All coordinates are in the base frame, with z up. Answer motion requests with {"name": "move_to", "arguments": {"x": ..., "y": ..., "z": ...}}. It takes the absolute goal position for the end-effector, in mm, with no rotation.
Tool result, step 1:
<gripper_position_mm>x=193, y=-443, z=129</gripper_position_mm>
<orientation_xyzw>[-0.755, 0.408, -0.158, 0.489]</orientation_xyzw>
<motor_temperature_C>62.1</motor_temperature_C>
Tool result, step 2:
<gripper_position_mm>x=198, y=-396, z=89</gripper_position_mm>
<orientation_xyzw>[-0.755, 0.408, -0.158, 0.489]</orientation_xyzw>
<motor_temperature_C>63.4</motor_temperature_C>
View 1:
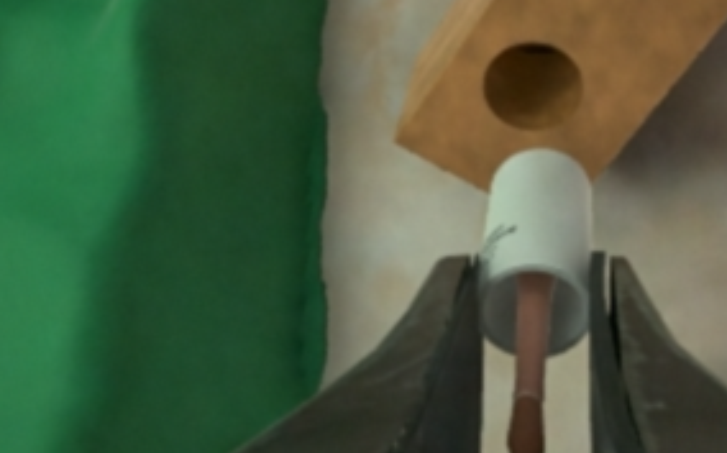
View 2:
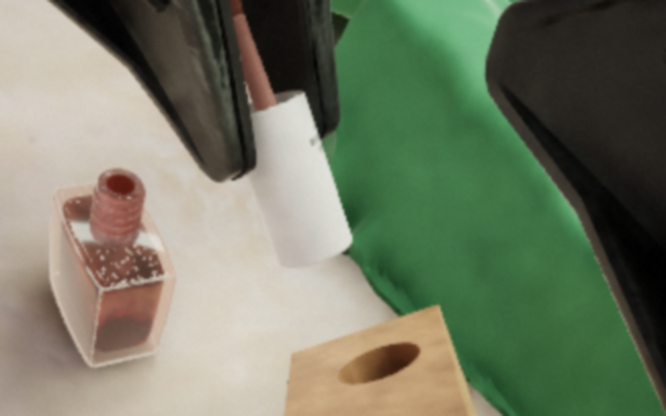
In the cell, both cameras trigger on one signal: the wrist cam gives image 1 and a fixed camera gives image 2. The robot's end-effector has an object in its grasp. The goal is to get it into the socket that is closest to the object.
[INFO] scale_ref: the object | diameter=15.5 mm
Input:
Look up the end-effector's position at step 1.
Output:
x=193, y=-443, z=129
